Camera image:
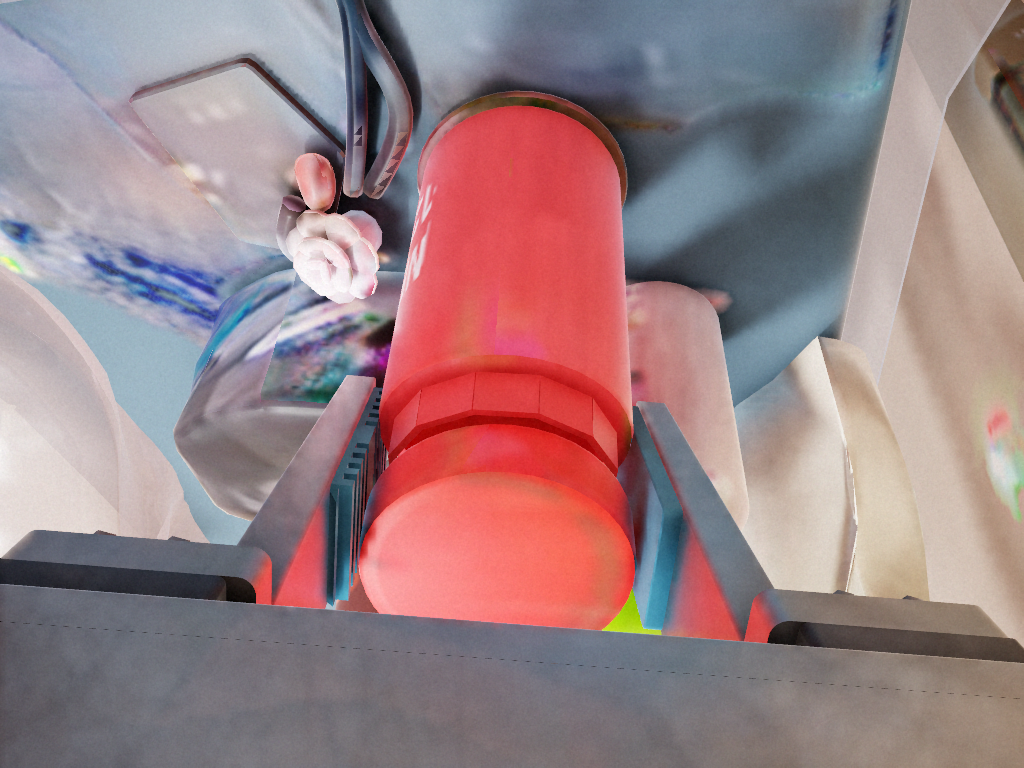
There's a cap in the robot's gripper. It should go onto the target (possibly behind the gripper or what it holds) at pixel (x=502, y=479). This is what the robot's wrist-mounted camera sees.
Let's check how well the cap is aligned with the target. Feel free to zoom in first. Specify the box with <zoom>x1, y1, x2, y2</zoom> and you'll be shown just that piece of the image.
<zoom>330, 300, 760, 730</zoom>
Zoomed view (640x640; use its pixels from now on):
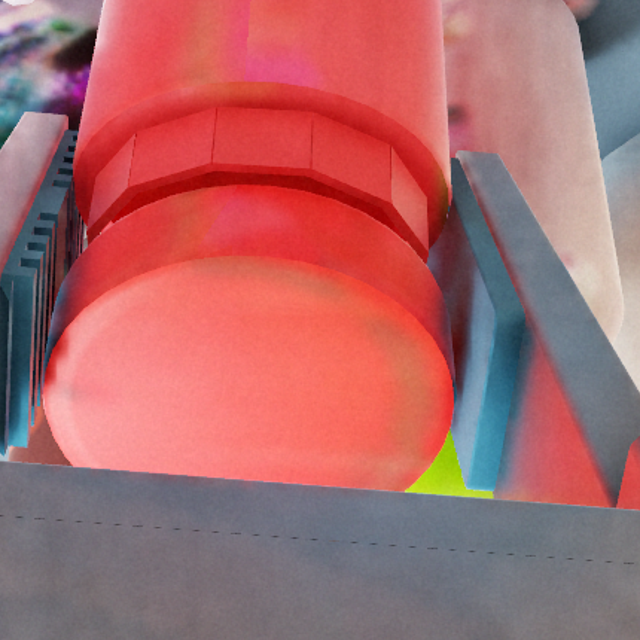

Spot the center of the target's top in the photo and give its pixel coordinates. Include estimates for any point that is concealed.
(256, 267)

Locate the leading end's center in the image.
(251, 336)

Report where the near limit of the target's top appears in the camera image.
(263, 162)

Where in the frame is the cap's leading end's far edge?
(243, 466)

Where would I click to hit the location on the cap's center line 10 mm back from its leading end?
(248, 399)

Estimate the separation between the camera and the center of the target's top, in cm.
15.2 cm

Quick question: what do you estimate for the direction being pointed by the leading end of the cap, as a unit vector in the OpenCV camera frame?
[0.02, -0.58, 0.82]

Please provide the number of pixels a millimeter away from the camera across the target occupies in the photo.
4.6

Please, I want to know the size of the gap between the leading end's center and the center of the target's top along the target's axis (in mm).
7 mm

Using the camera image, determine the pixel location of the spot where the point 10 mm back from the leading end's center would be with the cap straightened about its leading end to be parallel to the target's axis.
(246, 412)

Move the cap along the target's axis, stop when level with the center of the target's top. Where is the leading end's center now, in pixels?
(254, 290)

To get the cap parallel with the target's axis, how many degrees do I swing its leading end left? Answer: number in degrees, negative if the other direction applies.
-1

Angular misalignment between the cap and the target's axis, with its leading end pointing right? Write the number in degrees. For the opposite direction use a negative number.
-1

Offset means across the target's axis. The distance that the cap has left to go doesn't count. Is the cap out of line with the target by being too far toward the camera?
No

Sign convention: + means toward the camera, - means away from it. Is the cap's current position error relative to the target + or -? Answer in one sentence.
The error is -.

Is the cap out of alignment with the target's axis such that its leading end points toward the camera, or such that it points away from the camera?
Away

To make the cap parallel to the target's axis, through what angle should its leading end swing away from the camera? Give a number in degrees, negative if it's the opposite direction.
-15
